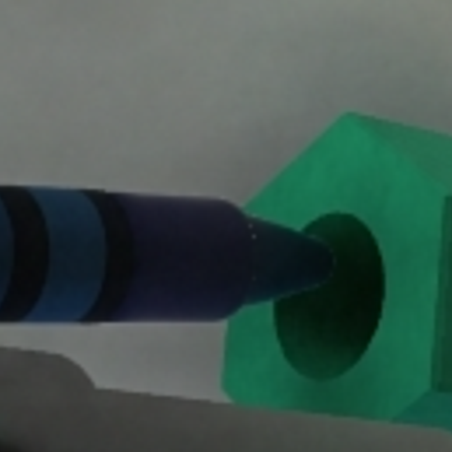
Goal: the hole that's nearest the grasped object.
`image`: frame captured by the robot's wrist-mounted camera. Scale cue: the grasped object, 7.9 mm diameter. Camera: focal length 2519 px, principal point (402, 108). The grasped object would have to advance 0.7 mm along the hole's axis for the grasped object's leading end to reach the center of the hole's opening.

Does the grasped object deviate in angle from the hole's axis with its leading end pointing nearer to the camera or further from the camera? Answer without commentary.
further

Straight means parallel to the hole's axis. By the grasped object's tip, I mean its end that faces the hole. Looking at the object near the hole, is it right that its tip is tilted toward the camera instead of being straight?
No

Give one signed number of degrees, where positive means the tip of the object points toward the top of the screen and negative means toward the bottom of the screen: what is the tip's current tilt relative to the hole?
7

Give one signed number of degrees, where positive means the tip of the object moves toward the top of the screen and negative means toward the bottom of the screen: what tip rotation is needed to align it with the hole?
-7

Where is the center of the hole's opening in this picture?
(328, 296)

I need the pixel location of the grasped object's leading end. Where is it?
(326, 262)

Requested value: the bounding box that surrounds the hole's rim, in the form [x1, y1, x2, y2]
[274, 211, 384, 381]

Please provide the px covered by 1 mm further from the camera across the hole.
9.9

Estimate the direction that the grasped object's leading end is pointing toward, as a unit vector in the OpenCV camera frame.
[0.73, 0.06, 0.69]

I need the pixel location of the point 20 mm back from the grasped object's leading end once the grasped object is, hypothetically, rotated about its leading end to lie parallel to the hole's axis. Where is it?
(68, 215)

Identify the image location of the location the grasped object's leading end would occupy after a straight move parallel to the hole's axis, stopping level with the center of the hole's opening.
(334, 264)

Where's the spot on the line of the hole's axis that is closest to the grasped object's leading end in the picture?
(320, 294)
